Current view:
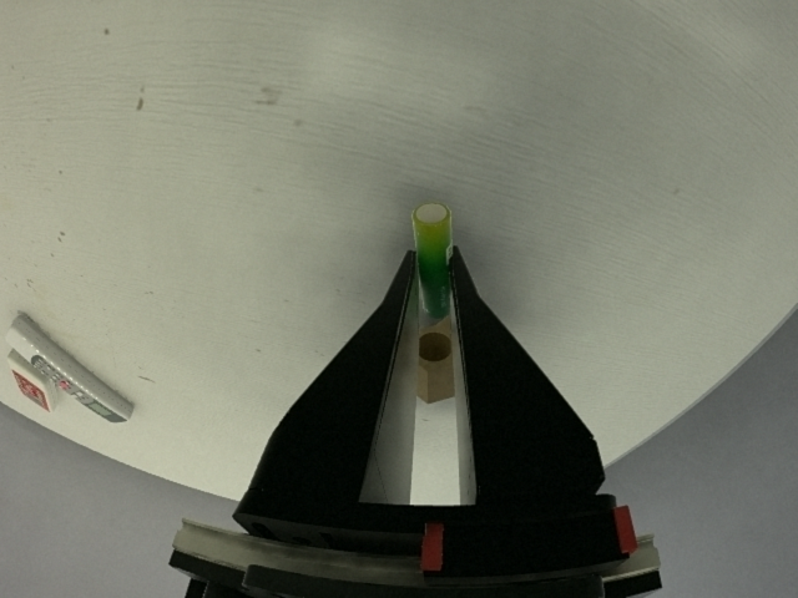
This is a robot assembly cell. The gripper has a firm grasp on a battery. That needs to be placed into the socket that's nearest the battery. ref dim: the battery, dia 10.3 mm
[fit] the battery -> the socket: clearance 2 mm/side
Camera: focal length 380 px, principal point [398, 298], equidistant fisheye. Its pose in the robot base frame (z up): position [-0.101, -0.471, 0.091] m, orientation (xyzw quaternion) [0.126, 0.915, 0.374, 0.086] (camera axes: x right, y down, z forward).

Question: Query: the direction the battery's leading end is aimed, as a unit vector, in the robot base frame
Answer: [0.18, 0.97, -0.16]

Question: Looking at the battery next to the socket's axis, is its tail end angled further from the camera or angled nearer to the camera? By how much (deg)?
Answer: 9.2 degrees nearer

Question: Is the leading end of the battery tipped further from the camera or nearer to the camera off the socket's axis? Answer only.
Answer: further

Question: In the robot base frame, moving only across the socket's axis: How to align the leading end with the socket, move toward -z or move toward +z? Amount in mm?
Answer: 1.7 mm +z

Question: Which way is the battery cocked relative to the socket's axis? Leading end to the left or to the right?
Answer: right

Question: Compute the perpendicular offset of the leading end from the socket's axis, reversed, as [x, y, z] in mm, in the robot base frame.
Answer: [1.4, -0.3, 1.7]

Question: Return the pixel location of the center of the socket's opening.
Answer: [433, 346]

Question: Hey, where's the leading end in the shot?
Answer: [438, 309]

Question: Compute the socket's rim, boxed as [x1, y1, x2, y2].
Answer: [415, 332, 452, 361]

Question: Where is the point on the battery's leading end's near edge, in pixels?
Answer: [438, 320]

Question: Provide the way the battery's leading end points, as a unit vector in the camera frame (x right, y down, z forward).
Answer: [0.12, 0.59, 0.80]

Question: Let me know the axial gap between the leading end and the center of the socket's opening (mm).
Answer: 19.2

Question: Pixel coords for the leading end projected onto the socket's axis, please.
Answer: [434, 312]

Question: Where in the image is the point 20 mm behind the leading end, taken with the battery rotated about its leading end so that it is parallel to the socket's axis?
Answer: [438, 265]

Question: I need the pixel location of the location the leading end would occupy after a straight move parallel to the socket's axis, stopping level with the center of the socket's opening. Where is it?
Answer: [437, 343]
